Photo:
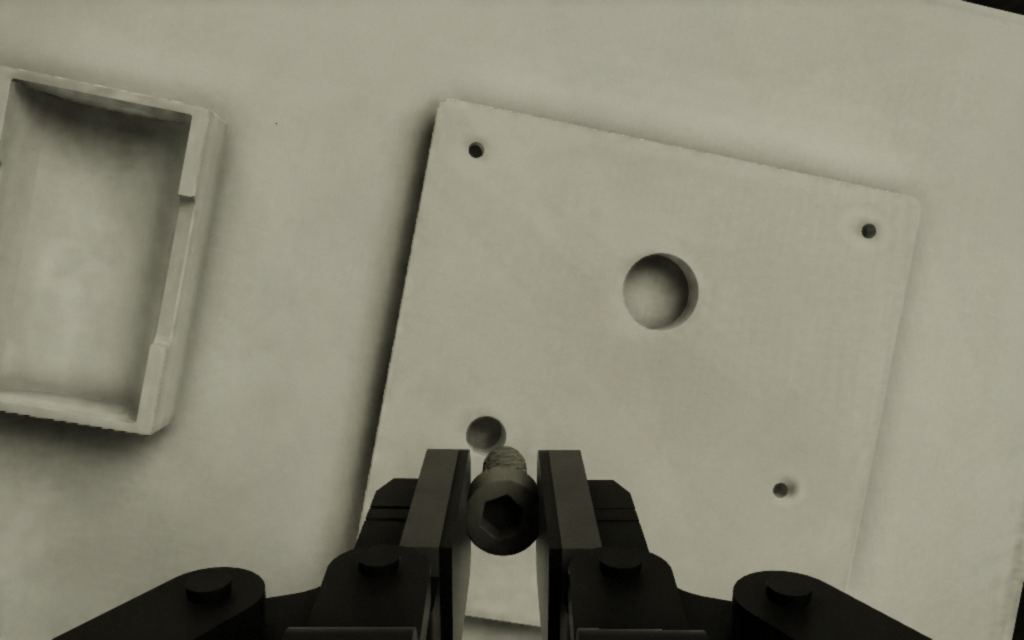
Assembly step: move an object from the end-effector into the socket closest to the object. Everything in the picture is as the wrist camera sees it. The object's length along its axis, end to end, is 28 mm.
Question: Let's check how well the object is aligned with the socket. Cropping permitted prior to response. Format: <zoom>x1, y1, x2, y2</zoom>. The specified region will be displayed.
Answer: <zoom>430, 400, 570, 540</zoom>
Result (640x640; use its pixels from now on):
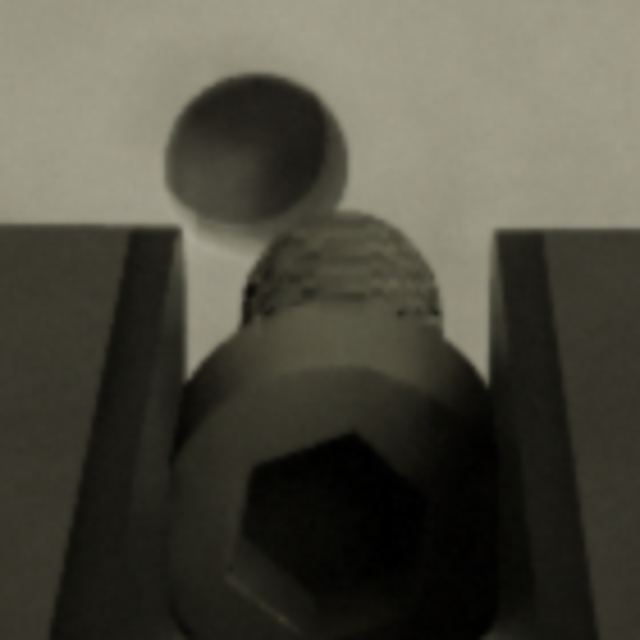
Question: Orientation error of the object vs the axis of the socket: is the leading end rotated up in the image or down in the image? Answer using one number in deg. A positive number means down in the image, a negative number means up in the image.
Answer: -6
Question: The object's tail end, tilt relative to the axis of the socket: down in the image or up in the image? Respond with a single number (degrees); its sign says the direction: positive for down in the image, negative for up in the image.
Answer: 6
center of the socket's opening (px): (255, 167)
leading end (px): (342, 308)
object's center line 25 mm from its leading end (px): (335, 514)
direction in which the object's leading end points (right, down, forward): [0.00, -0.13, 0.99]
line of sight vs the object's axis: 16°
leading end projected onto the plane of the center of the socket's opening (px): (269, 173)
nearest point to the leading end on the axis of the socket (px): (326, 300)
